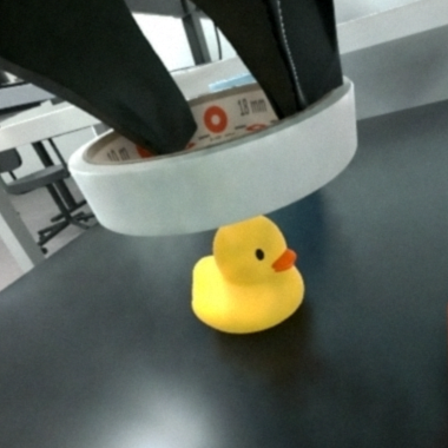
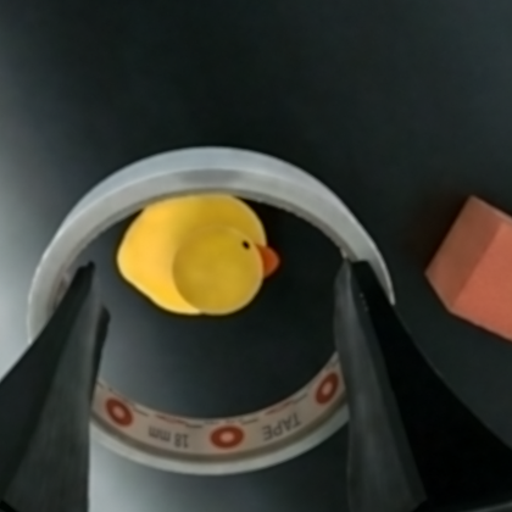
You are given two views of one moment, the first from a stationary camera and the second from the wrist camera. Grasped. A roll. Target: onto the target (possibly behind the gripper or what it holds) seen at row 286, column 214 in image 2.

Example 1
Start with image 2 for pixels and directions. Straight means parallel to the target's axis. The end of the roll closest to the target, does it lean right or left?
It leans left.
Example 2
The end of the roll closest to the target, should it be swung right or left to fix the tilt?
It should be swung right.
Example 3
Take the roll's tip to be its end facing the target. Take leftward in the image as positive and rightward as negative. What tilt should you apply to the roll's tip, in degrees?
-5°
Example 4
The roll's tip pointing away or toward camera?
toward
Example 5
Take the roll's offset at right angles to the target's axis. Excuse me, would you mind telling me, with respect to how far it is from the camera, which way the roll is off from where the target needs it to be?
Too near the camera
